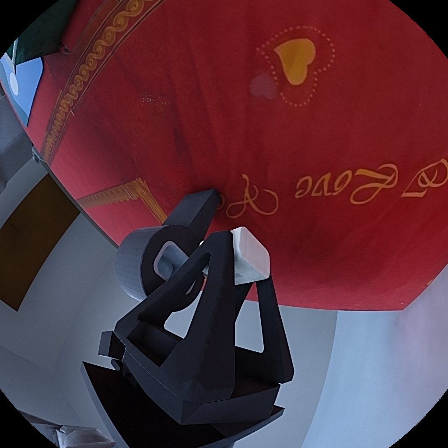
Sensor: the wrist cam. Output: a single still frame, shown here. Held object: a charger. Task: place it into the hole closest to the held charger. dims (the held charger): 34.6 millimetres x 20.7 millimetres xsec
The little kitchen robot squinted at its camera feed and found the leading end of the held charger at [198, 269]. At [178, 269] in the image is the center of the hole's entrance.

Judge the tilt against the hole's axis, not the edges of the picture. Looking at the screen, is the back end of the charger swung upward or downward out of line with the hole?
upward
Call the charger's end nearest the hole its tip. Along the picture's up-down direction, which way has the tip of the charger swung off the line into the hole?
Downward
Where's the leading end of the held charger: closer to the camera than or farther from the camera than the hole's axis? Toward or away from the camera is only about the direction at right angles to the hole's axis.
farther
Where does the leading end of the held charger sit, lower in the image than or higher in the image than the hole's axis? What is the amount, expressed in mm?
1.8 mm higher
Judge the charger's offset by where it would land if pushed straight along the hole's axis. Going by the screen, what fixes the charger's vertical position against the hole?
Bring it lower
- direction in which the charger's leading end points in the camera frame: [-0.79, 0.32, 0.52]
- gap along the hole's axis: 10.8 mm
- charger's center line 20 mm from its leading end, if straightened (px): [222, 271]
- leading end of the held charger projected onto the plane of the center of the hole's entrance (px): [187, 267]
